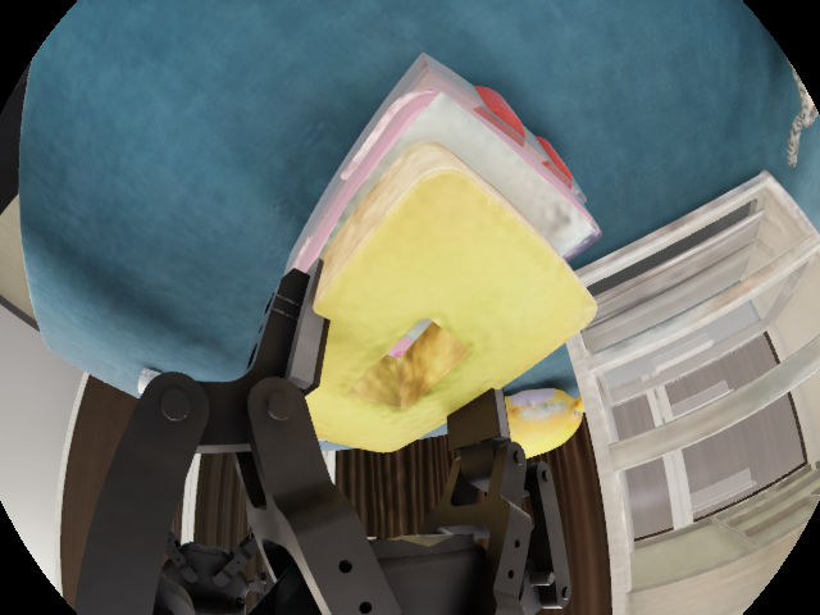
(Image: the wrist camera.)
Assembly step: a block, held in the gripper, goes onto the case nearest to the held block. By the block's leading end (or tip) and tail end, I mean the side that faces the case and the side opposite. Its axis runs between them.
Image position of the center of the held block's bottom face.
(396, 320)
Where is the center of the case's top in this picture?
(415, 290)
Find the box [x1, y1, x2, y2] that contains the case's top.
[270, 83, 605, 371]
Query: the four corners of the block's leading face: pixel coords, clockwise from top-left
(421, 124), (570, 264), (385, 410), (252, 365)
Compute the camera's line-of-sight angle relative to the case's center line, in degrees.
51°
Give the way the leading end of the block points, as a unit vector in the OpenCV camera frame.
[-0.11, -0.68, 0.73]
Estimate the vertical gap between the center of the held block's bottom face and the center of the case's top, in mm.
14 mm
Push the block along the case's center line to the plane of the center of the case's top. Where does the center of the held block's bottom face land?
(395, 289)
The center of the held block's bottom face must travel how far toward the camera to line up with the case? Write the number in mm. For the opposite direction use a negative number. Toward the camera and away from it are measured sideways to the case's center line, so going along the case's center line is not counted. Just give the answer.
-1
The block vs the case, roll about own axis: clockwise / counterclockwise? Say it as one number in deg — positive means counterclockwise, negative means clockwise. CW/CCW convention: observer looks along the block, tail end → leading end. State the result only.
-5
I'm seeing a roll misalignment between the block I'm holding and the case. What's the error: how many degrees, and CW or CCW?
5° CW
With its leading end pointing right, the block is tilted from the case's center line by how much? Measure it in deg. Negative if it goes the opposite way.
-4
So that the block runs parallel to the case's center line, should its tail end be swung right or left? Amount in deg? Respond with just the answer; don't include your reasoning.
left, 4°
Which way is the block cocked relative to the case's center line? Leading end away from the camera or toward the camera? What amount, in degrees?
away, 11°
